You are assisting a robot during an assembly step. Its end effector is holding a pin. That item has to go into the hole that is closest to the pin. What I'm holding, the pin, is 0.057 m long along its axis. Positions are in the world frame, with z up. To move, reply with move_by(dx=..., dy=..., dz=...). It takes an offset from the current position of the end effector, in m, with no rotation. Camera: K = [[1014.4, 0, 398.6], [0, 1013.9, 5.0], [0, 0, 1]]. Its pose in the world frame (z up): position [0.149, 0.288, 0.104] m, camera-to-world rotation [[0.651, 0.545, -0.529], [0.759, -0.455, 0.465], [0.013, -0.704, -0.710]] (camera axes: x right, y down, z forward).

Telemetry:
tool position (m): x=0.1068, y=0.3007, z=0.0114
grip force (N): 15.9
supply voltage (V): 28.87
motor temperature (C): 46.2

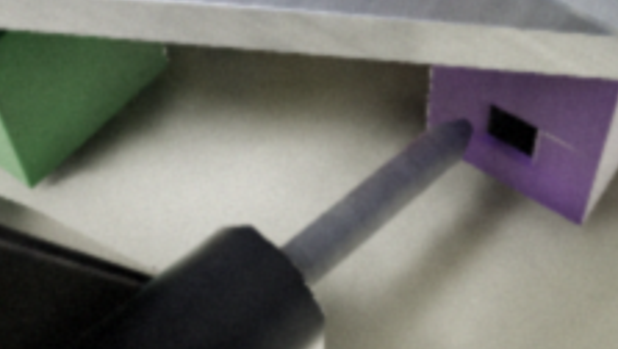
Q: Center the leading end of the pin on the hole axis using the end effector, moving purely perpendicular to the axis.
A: move_by(dx=0.0033, dy=0.0009, dz=-0.0032)
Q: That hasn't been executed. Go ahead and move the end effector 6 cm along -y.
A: move_by(dx=0.0000, dy=-0.0600, dz=0.0000)
